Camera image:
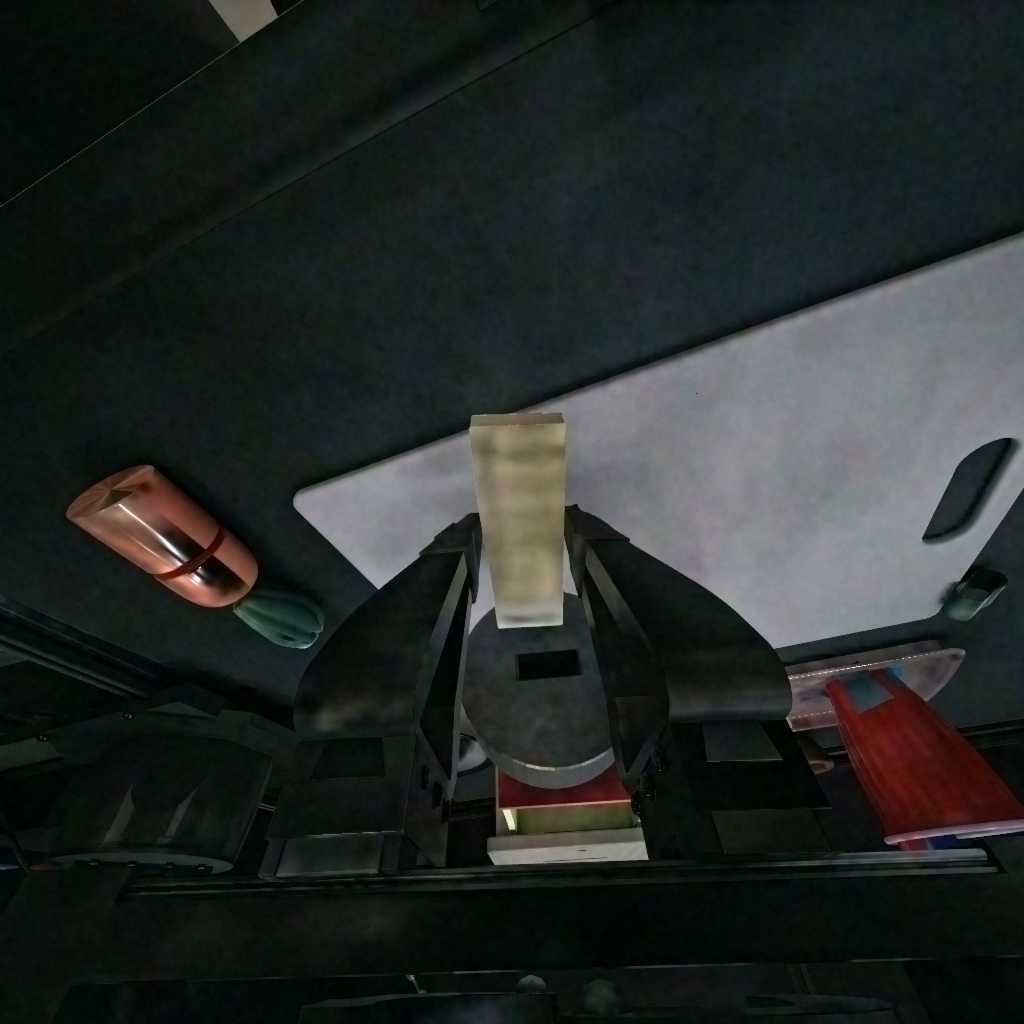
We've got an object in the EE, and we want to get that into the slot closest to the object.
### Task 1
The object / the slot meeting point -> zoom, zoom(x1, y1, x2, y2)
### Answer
zoom(380, 350, 750, 720)
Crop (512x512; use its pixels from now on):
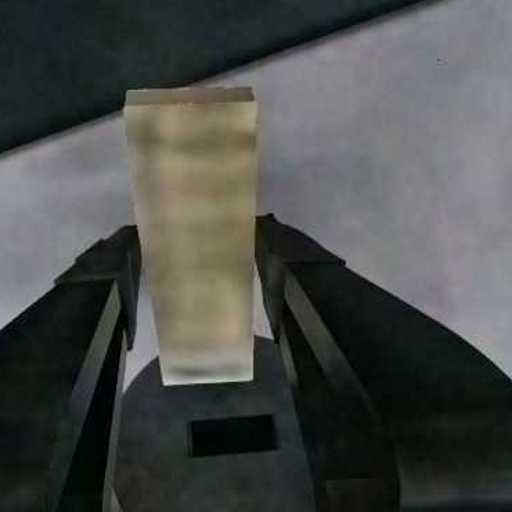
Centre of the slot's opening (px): (232, 435)
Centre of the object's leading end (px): (207, 370)
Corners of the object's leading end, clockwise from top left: (163, 359), (249, 355), (253, 381), (163, 386)
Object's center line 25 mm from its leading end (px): (203, 300)
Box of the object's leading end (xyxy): [163, 355, 253, 386]
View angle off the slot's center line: 26 deg
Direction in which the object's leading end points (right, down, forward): [0.07, 0.86, 0.51]
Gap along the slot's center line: 0.028 m
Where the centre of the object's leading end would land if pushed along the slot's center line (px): (210, 420)
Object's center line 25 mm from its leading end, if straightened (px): (203, 314)

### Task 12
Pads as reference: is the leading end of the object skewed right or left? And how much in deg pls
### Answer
1 deg right

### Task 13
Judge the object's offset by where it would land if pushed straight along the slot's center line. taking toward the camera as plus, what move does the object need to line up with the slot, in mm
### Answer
+5 mm

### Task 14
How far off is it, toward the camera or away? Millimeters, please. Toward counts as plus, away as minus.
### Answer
-5 mm

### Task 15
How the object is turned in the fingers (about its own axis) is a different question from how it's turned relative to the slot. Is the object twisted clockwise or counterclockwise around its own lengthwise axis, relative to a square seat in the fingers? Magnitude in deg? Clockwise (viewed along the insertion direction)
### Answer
0 deg

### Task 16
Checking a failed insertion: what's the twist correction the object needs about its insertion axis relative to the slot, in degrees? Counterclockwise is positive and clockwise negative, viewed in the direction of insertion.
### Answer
2°

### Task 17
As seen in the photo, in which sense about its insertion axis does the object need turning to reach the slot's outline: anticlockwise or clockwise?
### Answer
anticlockwise

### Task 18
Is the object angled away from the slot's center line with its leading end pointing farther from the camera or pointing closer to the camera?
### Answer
Closer
